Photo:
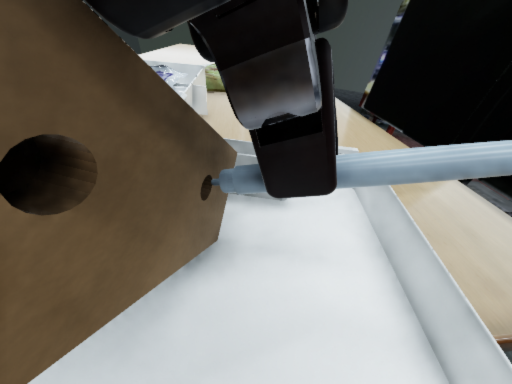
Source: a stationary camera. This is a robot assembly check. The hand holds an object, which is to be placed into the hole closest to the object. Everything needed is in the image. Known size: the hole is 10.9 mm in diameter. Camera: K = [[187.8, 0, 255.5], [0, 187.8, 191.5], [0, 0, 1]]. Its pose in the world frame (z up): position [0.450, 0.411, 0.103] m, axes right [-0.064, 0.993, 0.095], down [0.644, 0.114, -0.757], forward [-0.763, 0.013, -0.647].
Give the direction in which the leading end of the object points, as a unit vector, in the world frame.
[-0.18, -0.92, -0.36]
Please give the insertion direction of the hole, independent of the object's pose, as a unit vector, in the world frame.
[-0.18, -0.98, 0.00]
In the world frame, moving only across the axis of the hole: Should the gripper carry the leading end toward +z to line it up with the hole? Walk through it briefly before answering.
Move toward the bottom of the picture ≈ 2.6 mm, along [0.66, -0.12, -0.74]
Move away from the viewer ≈ -0.7 mm, along [-0.73, 0.13, -0.67]
z: 2.6 × -0.74 + -0.7 × -0.67 = -1.5 mm
So: no
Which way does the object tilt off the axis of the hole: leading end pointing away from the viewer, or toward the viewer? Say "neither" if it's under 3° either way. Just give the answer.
away
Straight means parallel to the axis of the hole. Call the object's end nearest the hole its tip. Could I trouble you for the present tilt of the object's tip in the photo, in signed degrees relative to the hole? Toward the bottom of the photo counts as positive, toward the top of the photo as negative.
+15°
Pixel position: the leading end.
(211, 182)
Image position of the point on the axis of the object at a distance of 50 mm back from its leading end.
(342, 171)
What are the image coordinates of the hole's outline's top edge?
(209, 174)
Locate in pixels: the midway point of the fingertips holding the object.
(302, 178)
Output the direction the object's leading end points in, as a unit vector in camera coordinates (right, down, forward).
[-0.93, 0.05, 0.36]
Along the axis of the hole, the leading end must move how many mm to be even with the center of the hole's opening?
1.1 mm
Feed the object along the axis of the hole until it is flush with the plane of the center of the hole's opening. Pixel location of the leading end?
(208, 181)
